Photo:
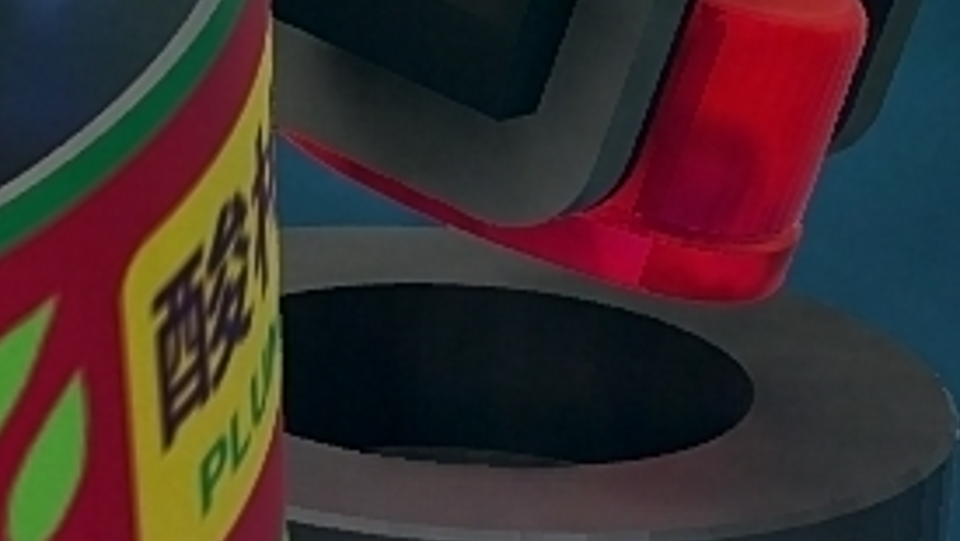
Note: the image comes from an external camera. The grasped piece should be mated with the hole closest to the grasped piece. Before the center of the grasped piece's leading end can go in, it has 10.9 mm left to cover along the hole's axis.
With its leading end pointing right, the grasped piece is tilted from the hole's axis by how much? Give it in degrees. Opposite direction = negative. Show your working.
Leading end at [515, 186]
10 mm back along its center line: [577, 19]
If it were straight, that would be at [528, 11]
The difference has a component of 49.8 px right
At about 18.36 px/mm, that's 49.8 / 18.36 = 2.7 mm
Its rear end leans asin(2.7 / 10) = 16° that way, so its leading end points left
So: -16

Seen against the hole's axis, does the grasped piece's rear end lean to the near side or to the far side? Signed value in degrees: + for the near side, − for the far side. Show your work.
If it were straight, the grasped piece would be seen about 73° from end-on
It's seen about 76° from end-on
Its rear end leans 76 - 73 = 3° to the far side, so its leading end points to the near side
So: -3

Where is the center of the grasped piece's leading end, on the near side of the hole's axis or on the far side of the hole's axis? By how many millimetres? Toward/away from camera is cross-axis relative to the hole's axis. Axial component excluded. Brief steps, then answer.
Leading end at [515, 186], hole at [468, 372]
Gap along the axis ≈ 10.9 mm
Pushed straight in, it lands at [500, 375]
Its miss has a component of 0.7 px to the near side
Scale that way ≈ 5.58 px/mm
Offset = 0.7 / 5.58 = 0.1 mm
So: 0.1 mm to the near side

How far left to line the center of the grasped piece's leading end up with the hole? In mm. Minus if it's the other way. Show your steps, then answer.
Leading end at [515, 186], hole at [468, 372]
Gap along the axis ≈ 10.9 mm
Pushed straight in, it lands at [500, 375]
Its miss has a component of 31.8 px right
Scale that way ≈ 18.12 px/mm
Offset = 31.8 / 18.12 = 1.8 mm
So: 1.8
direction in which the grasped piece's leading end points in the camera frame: [-0.35, 0.89, 0.28]
